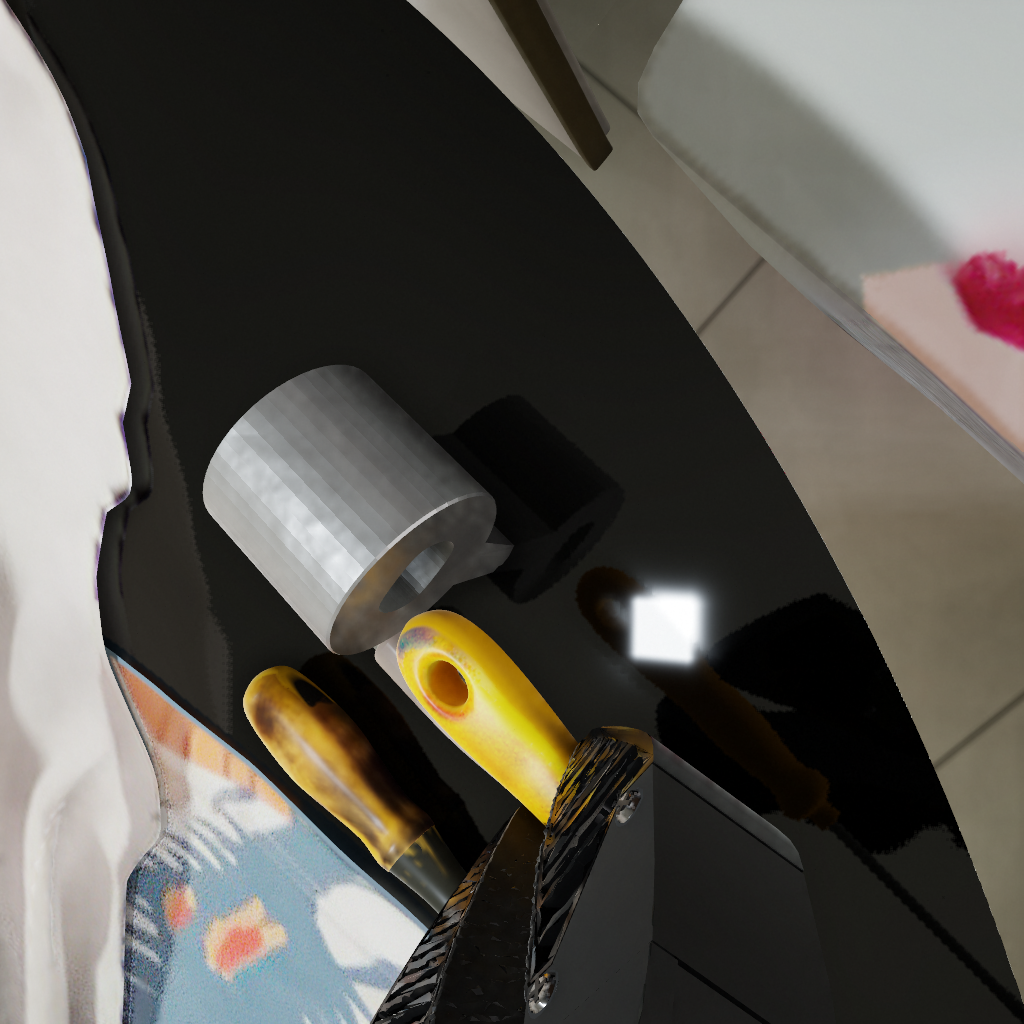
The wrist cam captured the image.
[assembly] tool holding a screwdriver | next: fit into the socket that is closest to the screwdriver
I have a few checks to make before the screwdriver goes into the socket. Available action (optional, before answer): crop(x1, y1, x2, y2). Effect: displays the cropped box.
crop(270, 430, 610, 770)
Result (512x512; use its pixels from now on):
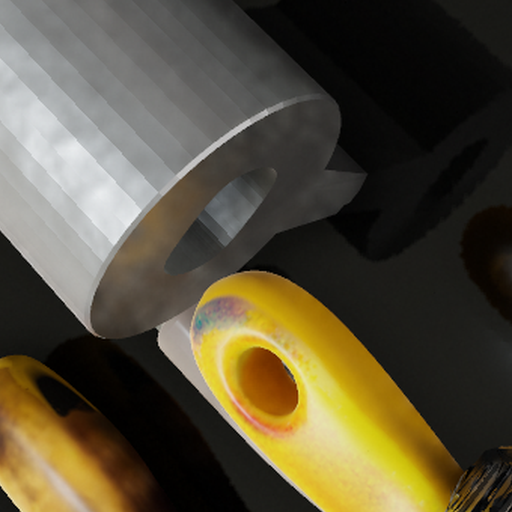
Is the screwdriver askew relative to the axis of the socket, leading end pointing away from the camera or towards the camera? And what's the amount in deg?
towards, 0.9 degrees
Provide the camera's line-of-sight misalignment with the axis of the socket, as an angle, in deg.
71.2 degrees
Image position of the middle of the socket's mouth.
(221, 221)
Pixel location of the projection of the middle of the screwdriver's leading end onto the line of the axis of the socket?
(253, 255)
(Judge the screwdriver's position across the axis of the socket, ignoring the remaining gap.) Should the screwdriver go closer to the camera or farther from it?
Farther
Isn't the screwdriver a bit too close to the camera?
Yes
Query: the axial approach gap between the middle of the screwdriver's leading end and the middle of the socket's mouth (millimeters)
7 mm
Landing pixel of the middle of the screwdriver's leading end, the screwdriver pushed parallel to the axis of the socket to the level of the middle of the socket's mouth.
(178, 251)
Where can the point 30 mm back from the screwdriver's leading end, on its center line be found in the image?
(358, 448)
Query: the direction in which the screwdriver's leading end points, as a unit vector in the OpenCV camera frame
[-0.68, -0.68, 0.29]
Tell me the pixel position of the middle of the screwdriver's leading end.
(210, 286)
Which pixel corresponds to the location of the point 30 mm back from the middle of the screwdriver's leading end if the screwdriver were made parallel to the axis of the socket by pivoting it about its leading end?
(359, 447)
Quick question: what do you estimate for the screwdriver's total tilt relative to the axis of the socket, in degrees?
1.1 degrees
